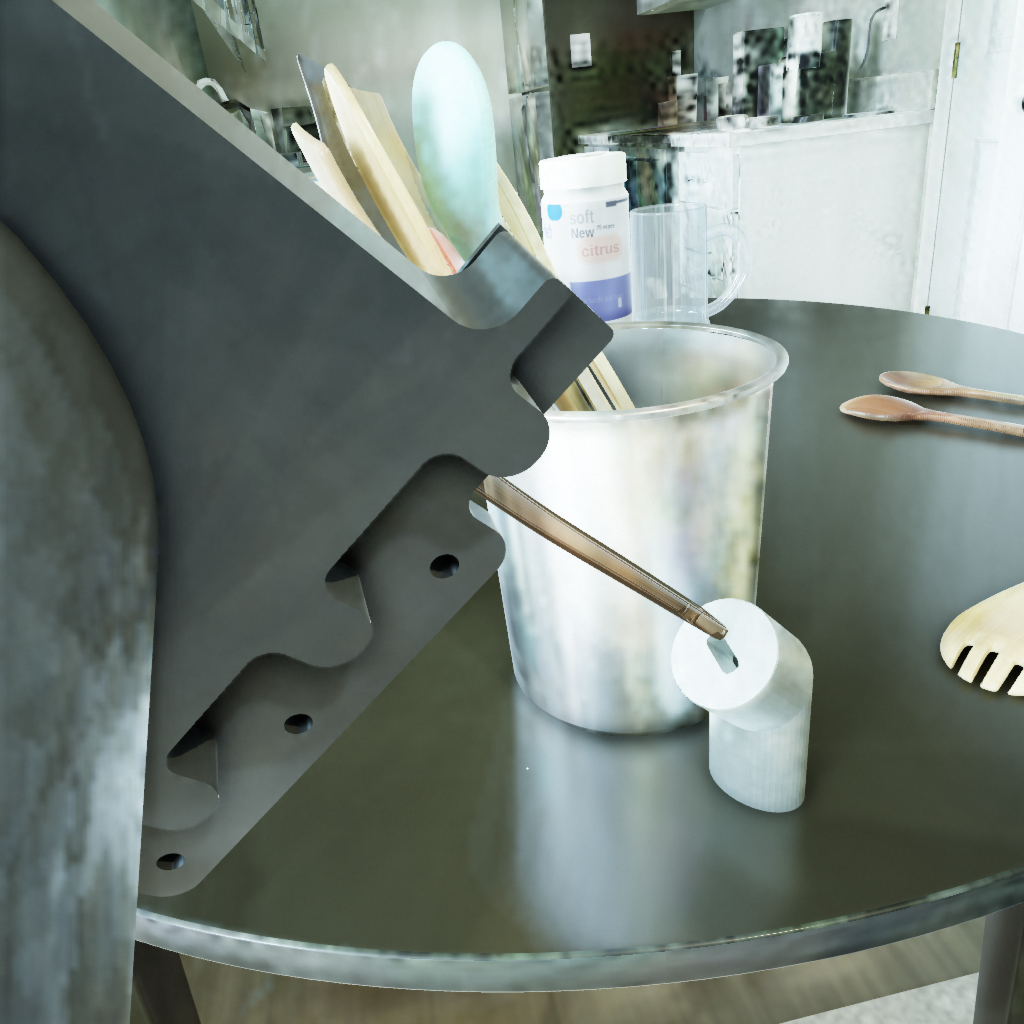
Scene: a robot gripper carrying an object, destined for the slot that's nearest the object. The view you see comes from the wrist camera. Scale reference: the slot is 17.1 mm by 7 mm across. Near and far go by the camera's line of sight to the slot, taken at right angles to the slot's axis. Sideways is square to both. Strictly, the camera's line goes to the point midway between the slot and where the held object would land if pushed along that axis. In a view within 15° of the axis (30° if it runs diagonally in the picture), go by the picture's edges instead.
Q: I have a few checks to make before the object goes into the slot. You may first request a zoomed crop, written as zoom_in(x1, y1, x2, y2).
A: zoom_in(630, 570, 780, 720)
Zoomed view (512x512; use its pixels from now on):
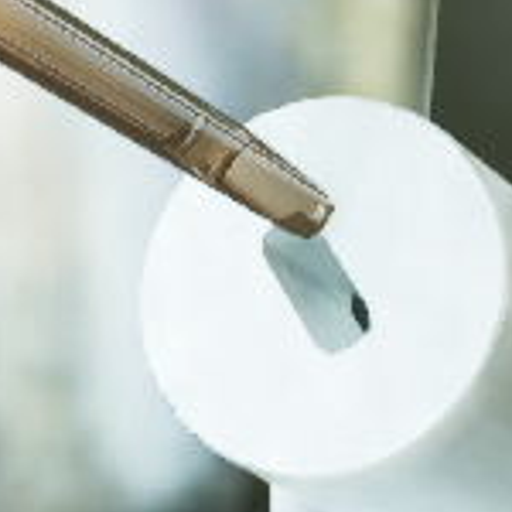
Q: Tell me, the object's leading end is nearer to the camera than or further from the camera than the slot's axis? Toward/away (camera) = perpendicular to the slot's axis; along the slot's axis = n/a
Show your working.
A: Leading end at (275, 185), slot at (314, 281)
Gap along the axis ≈ 2.4 mm
Pushed straight in, it lands at (285, 192)
Its miss has a component of 74.6 px further from the camera
Scale that way ≈ 8.27 px/mm
Offset = 74.6 / 8.27 = 9.0 mm
=> further
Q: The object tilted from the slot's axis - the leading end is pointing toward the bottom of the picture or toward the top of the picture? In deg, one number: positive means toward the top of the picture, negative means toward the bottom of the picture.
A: 1
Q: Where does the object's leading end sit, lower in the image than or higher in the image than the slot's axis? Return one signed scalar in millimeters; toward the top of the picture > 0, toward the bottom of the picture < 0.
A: 6.2
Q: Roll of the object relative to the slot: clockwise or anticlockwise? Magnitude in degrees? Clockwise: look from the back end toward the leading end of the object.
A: anticlockwise, 17 degrees
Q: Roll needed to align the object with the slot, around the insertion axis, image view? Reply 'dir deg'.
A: cw 17
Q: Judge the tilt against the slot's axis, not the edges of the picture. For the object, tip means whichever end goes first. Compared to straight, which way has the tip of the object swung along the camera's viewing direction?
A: Away from the camera
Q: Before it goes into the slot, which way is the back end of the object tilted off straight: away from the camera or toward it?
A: The back end is tilted 7° toward the camera.
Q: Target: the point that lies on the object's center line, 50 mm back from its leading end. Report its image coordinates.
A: (84, 66)
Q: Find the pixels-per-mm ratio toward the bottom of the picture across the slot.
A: 9.3
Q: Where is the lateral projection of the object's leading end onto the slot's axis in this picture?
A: (305, 275)
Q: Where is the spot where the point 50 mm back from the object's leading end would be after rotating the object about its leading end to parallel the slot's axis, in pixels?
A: (45, 24)
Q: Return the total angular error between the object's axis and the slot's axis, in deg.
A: 7 degrees
